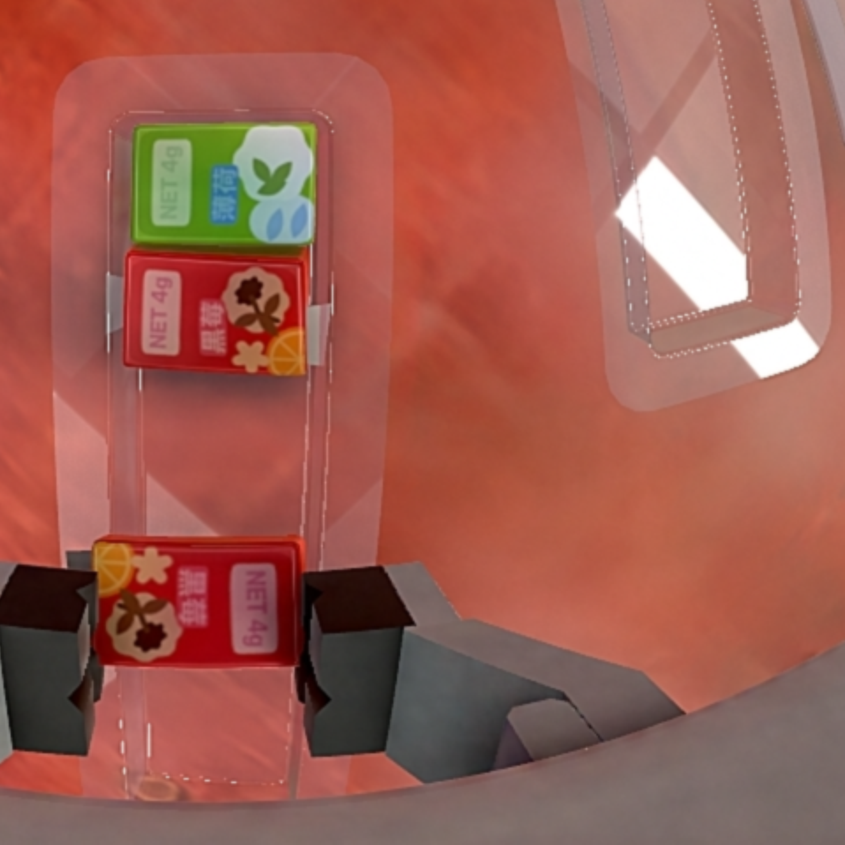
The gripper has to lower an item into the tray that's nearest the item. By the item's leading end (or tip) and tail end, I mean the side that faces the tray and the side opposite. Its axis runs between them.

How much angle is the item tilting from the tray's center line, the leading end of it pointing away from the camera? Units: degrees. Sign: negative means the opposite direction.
18.1
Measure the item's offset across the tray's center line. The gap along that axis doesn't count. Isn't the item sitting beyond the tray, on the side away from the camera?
Yes
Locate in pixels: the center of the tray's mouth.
(215, 552)
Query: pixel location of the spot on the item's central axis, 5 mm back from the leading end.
(204, 607)
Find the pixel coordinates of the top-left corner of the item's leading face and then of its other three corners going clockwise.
(99, 531), (307, 533), (305, 656), (99, 655)
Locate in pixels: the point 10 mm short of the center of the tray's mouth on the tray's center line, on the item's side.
(206, 587)
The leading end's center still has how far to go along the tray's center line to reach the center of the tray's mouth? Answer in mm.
11 mm
